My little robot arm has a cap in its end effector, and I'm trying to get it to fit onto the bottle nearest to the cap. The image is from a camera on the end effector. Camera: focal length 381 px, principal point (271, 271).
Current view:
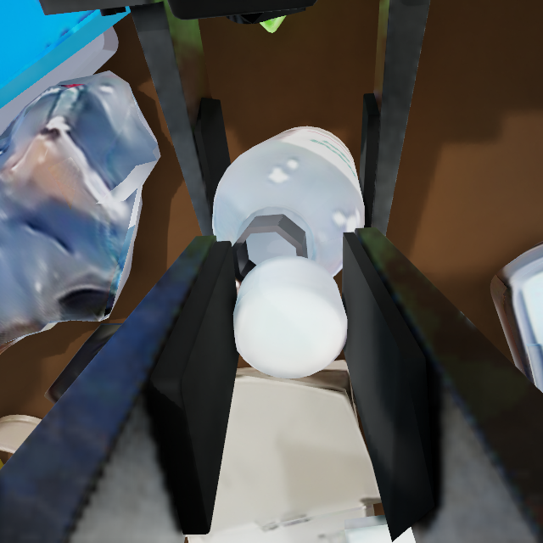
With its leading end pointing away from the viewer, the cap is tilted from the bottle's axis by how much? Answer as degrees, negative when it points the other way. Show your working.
Leading end at (288, 303)
10 mm back along its center line: (289, 327)
If it were straight, that would be at (282, 328)
The difference has a component of 2.5 px toward the viewer
At about 4.45 px/mm, that's 2.5 / 4.45 = 0.6 mm
Its back end leans asin(0.6 / 10) = 3° that way, so its leading end points away from the viewer
Answer: 3

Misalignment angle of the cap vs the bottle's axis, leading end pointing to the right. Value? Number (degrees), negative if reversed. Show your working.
Leading end at (288, 303)
10 mm back along its center line: (289, 327)
If it were straight, that would be at (282, 328)
The difference has a component of 6.1 px to the right
At about 5.27 px/mm, that's 6.1 / 5.27 = 1.2 mm
Its back end leans asin(1.2 / 10) = 7° that way, so its leading end points to the left
Answer: -7

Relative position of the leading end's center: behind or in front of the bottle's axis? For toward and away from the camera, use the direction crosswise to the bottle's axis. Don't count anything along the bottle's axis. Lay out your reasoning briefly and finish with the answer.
Leading end at (288, 303), bottle at (267, 261)
Gap along the axis ≈ 5.1 mm
Pushed straight on, it lands at (291, 292)
Its miss has a component of 21.3 px away from the viewer
Scale that way ≈ 4.02 px/mm
Offset = 21.3 / 4.02 = 5.3 mm
Answer: Behind
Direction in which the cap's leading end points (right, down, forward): [0.03, -0.39, 0.92]
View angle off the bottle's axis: 25 deg
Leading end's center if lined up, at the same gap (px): (263, 271)
